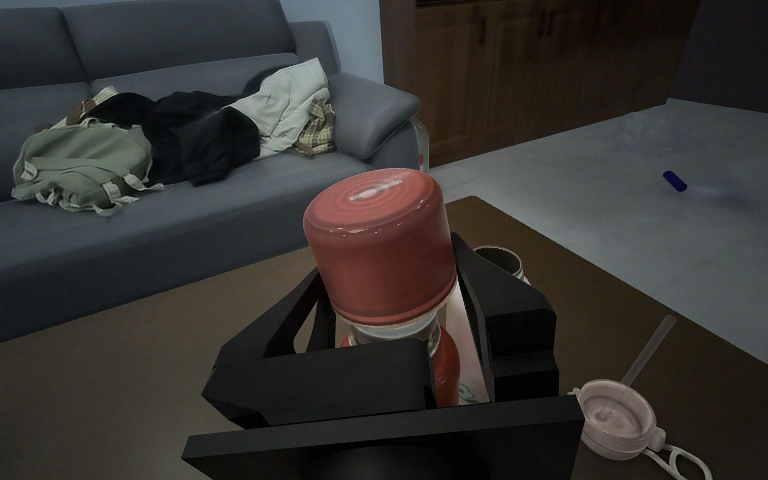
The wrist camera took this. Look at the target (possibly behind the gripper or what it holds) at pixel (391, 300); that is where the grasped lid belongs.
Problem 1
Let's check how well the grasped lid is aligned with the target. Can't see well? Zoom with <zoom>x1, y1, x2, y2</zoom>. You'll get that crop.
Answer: <zoom>180, 90, 530, 440</zoom>
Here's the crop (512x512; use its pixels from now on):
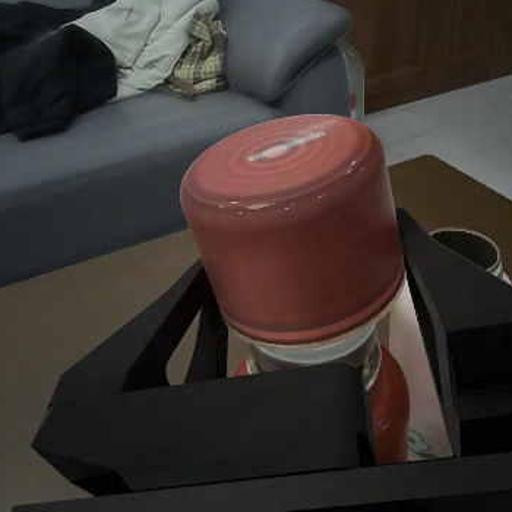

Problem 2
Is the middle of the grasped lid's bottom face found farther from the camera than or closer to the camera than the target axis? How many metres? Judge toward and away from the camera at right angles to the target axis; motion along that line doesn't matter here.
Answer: 0.0140 m closer

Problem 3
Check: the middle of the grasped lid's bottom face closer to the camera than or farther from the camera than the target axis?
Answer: closer

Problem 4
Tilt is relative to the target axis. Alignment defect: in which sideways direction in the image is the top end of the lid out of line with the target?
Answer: Left

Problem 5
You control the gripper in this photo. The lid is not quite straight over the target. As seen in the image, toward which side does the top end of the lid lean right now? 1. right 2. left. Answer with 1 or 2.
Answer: 2

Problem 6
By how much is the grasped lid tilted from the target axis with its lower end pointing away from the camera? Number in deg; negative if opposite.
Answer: -1
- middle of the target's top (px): (309, 307)
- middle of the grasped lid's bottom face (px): (311, 280)
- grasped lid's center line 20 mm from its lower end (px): (298, 232)
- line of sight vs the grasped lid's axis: 52°
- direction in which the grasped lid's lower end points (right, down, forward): [0.22, 0.83, 0.52]

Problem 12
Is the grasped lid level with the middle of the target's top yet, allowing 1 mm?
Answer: no
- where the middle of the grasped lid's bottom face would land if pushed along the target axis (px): (314, 333)
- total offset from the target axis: 0.0140 m
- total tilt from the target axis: 10°
